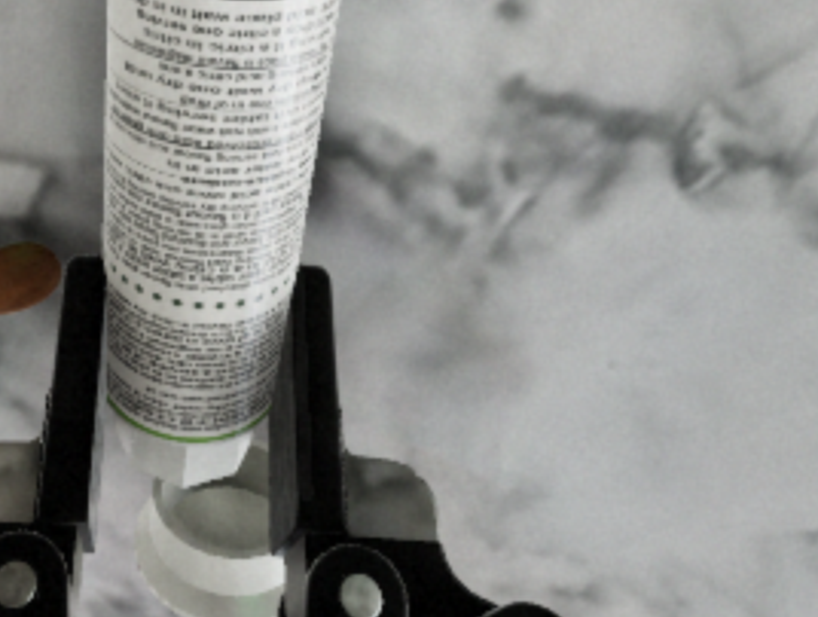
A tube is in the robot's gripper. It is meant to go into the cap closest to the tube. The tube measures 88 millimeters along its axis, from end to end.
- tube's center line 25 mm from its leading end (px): (194,316)
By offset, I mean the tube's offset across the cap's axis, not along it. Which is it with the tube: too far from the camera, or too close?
Too close to the camera, 2.7 mm.
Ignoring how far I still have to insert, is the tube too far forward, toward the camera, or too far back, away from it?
It's too far forward.
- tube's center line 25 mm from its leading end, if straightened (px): (189,305)
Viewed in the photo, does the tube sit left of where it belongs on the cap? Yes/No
Yes
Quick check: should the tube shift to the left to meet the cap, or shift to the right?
It should shift to the right.
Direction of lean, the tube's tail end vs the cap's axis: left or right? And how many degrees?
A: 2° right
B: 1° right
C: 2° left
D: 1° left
A
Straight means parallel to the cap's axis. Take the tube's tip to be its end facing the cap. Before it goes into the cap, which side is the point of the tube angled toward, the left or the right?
It's angled toward the left.
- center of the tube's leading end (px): (184,429)
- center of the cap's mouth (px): (232,491)
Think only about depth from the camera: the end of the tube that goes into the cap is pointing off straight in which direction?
Away from the camera
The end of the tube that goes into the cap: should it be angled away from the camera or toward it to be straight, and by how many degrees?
Toward the camera, 6°
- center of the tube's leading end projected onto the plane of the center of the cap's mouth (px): (181,499)
